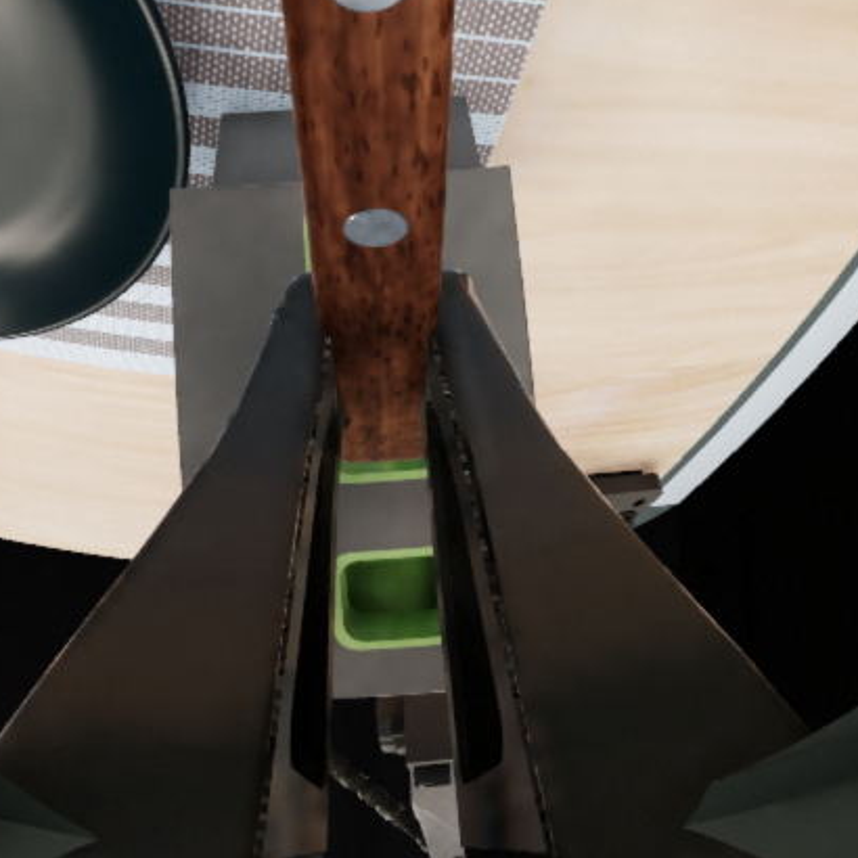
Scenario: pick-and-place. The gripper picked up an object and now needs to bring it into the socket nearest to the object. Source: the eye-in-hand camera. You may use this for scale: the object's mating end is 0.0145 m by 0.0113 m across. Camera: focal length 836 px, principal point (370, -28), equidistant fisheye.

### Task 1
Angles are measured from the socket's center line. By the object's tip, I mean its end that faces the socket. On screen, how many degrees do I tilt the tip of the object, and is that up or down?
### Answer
28°, up
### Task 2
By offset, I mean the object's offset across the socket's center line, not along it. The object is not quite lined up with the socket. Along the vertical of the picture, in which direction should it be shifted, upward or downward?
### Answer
Downward
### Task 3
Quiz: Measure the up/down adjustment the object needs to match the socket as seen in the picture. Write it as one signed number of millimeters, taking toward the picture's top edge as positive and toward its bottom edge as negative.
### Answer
-1.8 mm
